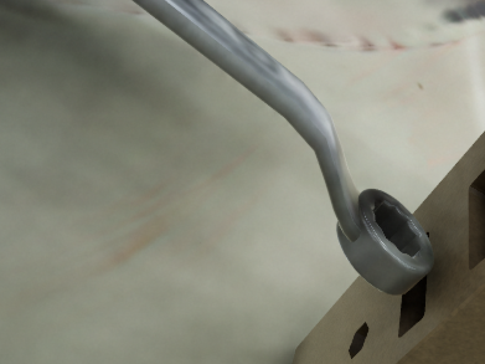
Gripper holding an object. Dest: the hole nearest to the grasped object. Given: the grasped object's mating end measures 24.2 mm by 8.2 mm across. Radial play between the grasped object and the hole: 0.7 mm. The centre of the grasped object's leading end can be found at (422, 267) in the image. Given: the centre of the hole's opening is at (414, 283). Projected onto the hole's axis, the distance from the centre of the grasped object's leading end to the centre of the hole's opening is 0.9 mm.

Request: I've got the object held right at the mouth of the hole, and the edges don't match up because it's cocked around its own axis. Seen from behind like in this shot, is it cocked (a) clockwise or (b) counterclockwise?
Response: b
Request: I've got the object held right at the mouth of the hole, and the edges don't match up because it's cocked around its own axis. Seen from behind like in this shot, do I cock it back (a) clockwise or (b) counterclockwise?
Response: a
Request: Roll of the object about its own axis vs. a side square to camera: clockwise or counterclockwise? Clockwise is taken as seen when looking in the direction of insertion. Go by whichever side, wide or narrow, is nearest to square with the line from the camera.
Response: Clockwise
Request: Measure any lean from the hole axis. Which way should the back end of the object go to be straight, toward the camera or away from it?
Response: Away from the camera, by 4°.
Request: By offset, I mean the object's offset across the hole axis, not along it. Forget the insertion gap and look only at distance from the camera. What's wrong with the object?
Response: Too close to the camera.
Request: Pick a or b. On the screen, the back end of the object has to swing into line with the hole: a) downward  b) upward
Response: a
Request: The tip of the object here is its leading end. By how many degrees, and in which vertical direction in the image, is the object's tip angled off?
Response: 7° down
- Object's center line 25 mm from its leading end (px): (323, 195)
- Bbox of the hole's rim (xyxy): [397, 229, 429, 341]
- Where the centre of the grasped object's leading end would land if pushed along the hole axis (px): (426, 269)
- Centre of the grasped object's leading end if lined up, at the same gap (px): (410, 281)
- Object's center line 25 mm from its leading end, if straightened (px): (312, 208)
